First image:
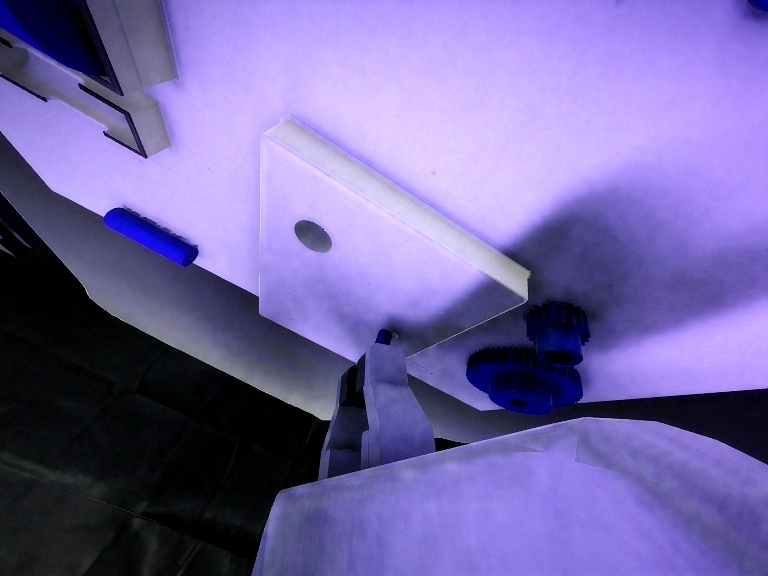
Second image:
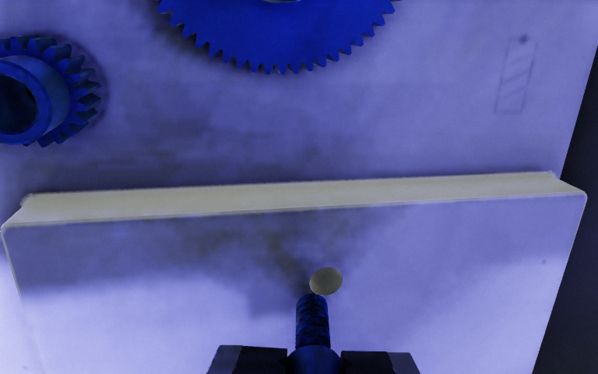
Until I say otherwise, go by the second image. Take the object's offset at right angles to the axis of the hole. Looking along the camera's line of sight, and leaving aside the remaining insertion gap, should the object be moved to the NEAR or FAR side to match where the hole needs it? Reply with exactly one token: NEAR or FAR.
NEAR

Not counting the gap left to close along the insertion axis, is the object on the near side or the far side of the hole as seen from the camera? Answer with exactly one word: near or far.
far

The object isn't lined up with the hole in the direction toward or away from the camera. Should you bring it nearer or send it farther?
Nearer

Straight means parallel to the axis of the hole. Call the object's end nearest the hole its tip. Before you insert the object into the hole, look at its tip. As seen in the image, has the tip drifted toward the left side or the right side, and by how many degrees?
The right side, 10.6 degrees

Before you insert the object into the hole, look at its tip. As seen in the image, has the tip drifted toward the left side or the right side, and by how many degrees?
The right side, 10.6 degrees

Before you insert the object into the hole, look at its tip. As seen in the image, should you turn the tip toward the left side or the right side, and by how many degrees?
The left side, 10.6 degrees

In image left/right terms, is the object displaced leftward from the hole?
Yes
